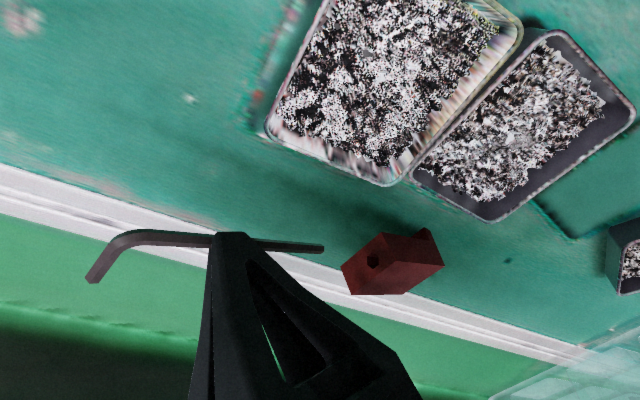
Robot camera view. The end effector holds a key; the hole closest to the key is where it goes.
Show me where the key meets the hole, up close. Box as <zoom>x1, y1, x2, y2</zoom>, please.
<zoom>250, 150, 430, 330</zoom>
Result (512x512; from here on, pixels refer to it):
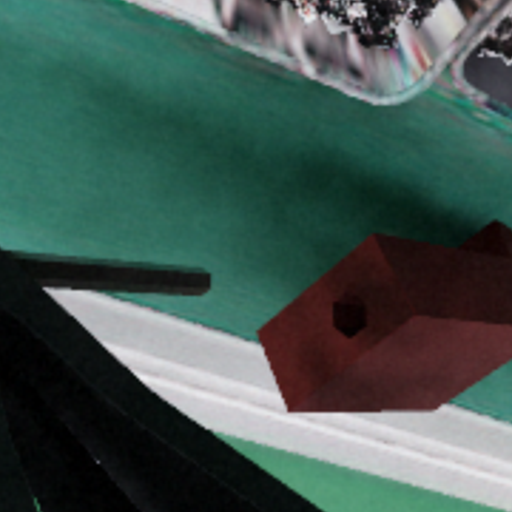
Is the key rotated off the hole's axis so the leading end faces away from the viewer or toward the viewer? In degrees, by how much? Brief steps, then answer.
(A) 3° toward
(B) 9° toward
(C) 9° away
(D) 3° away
Leading end at (201, 281)
30 mm back along its center line: (84, 273)
If it were straight, that would be at (67, 266)
The difference has a component of 15.9 px toward the viewer
At about 3.41 px/mm, that's 15.9 / 3.41 = 4.7 mm
Its tail end leans asin(4.7 / 30) = 9° that way, so its leading end points away from the viewer
Final answer: C
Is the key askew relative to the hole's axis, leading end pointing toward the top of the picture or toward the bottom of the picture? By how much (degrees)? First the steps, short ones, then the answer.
Leading end at (201, 281)
30 mm back along its center line: (84, 273)
If it were straight, that would be at (67, 266)
The difference has a component of 6.0 px toward the bottom of the picture
At about 6.14 px/mm, that's 6.0 / 6.14 = 1.0 mm
Its tail end leans asin(1.0 / 30) = 2° that way, so its leading end points toward the top of the picture
Final answer: Up, 2°
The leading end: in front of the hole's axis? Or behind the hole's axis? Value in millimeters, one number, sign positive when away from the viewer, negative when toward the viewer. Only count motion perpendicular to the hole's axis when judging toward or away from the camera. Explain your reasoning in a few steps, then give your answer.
Leading end at (201, 281), hole at (348, 314)
Gap along the axis ≈ 32.5 mm
Pushed straight in, it lands at (316, 295)
Its miss has a component of 33.9 px away from the viewer
Scale that way ≈ 3.74 px/mm
Offset = 33.9 / 3.74 = 9.1 mm
Final answer: 9.1
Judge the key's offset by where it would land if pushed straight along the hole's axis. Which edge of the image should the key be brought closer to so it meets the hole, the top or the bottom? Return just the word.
bottom
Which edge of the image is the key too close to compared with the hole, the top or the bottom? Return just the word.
top
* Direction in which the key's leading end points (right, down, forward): [0.64, 0.16, 0.76]
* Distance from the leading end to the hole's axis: 9.6 mm
